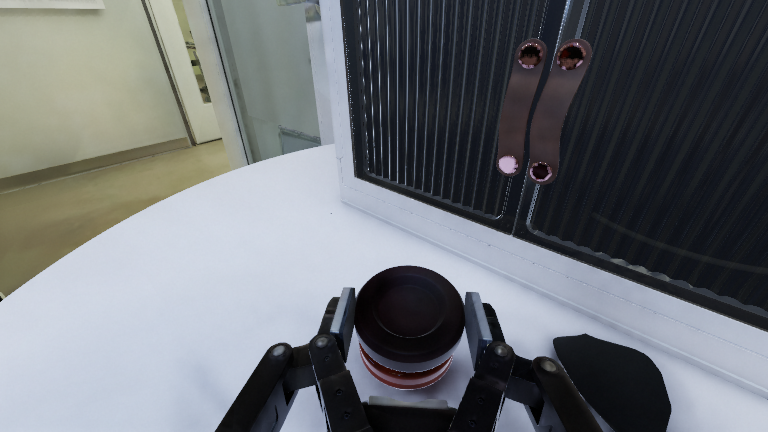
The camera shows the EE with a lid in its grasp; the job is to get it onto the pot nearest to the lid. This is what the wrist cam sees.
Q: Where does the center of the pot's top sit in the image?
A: (406, 330)

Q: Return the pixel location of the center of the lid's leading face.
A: (408, 320)

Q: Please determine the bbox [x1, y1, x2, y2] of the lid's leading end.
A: [355, 279, 462, 373]

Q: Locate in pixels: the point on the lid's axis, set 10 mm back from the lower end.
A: (408, 310)

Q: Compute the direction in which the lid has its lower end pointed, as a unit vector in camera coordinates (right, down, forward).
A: [0.04, 0.79, 0.61]

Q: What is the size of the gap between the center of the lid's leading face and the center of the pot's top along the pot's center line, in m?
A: 0.019

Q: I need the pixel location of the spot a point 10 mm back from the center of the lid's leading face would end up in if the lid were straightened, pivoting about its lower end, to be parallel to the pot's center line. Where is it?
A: (408, 308)

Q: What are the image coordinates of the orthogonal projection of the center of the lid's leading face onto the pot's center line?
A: (406, 311)

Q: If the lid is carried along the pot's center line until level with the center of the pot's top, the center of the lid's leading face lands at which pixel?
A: (407, 339)

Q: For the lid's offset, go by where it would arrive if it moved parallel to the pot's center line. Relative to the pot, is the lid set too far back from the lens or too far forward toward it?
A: Too far forward toward the lens, 7 mm.

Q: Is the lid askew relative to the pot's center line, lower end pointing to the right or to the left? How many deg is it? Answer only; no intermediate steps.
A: 1° right

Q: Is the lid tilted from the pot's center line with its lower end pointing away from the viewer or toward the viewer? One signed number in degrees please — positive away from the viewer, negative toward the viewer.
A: 6

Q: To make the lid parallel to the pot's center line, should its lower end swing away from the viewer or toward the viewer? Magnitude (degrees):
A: 6° toward

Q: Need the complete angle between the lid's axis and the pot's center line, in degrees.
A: 6
